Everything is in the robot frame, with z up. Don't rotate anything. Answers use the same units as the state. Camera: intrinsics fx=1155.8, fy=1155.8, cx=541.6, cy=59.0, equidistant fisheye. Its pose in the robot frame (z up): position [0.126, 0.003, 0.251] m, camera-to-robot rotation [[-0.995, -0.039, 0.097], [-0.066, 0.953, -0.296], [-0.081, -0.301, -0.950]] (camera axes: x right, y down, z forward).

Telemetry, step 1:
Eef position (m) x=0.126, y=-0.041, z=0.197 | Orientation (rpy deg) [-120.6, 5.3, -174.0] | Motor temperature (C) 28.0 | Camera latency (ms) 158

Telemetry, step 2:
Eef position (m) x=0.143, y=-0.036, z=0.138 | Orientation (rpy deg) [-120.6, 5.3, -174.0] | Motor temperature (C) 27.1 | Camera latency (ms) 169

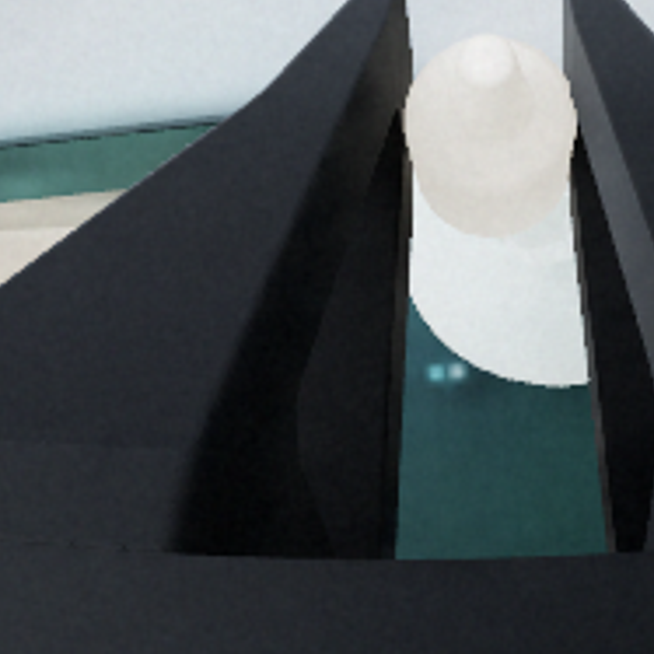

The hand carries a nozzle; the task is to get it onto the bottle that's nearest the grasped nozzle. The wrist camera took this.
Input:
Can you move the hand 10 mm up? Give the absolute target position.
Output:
x=0.143, y=-0.036, z=0.148
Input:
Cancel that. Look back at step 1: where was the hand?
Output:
x=0.126, y=-0.041, z=0.197
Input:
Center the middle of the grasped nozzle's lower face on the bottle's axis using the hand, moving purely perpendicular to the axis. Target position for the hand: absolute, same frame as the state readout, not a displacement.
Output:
x=0.141, y=-0.036, z=0.138
